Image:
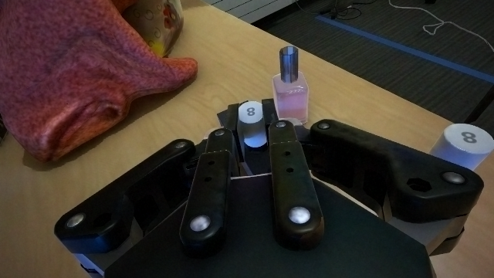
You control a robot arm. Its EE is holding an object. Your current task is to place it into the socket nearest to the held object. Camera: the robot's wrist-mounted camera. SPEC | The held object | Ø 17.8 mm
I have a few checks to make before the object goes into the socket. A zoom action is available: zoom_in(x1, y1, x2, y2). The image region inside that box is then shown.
zoom_in(200, 70, 300, 170)
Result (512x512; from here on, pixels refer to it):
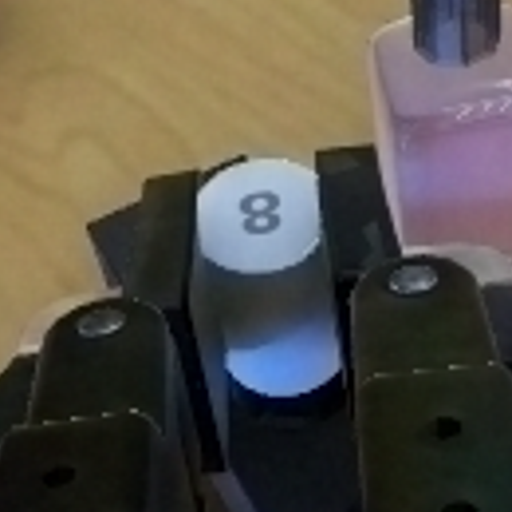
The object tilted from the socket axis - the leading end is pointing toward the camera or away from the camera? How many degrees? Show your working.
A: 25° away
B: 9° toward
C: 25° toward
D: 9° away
If it were straight, the object would be seen about 42° from end-on
It's seen about 33° from end-on
Its back end leans 42 - 33 = 9° toward the camera, so its leading end points away from the camera
Answer: D
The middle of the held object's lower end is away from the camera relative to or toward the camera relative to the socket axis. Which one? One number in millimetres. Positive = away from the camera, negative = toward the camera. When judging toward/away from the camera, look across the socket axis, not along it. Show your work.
Leading end at (285, 339), socket at (295, 374)
Gap along the axis ≈ 11.8 mm
Pushed straight in, it lands at (296, 393)
Its miss has a component of 18.6 px toward the camera
Scale that way ≈ 5.42 px/mm
Offset = 18.6 / 5.42 = 3.4 mm
Answer: -3.4
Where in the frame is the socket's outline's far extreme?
(285, 326)
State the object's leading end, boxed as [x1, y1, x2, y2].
[221, 284, 351, 397]
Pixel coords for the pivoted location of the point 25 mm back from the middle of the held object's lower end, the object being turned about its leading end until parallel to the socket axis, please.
(257, 202)
